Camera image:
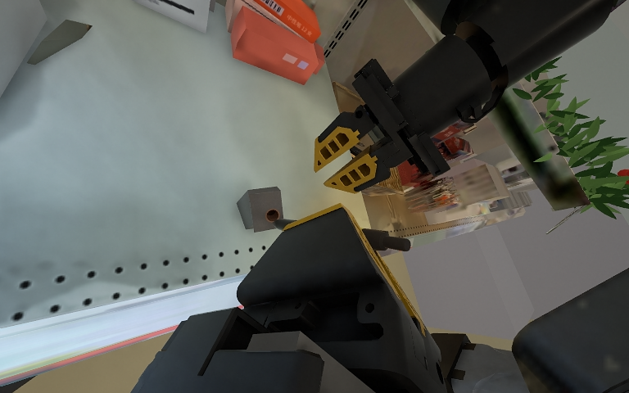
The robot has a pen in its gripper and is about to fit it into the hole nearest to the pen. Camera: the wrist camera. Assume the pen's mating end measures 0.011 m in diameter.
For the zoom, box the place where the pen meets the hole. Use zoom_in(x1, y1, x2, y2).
zoom_in(210, 170, 310, 270)
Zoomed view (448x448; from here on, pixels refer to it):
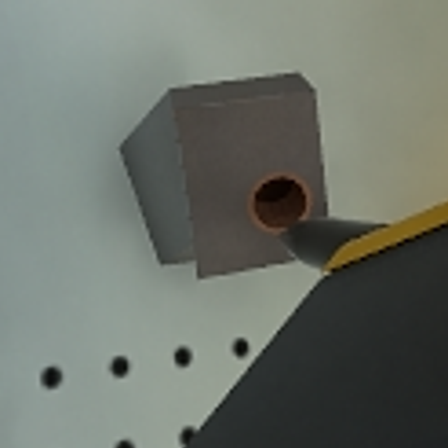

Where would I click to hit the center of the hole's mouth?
(280, 203)

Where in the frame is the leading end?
(284, 236)

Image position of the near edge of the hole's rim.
(270, 179)

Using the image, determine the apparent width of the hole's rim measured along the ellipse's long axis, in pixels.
55 px

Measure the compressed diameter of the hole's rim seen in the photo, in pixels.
50 px

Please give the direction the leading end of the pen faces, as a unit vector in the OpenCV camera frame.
[-0.59, 0.04, 0.81]

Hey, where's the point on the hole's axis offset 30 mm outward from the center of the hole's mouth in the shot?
(298, 244)

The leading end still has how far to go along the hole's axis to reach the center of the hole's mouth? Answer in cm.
Unclear from this far: about 0.70 to 3.10 cm. A closer look would help.

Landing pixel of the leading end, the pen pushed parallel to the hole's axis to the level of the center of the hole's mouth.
(274, 211)

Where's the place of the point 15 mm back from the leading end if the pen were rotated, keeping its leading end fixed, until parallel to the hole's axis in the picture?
(294, 260)

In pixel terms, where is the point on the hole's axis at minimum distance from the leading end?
(291, 227)

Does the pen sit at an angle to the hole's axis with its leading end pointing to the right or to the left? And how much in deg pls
Left, 21°

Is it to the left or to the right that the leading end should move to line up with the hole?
Right

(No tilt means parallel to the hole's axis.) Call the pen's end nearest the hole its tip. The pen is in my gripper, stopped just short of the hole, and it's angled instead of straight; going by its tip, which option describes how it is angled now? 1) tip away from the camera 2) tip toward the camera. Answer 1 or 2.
1

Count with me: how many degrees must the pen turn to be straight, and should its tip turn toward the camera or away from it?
7 degrees, toward the camera.

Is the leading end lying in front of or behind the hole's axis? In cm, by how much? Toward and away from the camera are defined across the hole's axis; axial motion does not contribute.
Behind, 0.14 cm
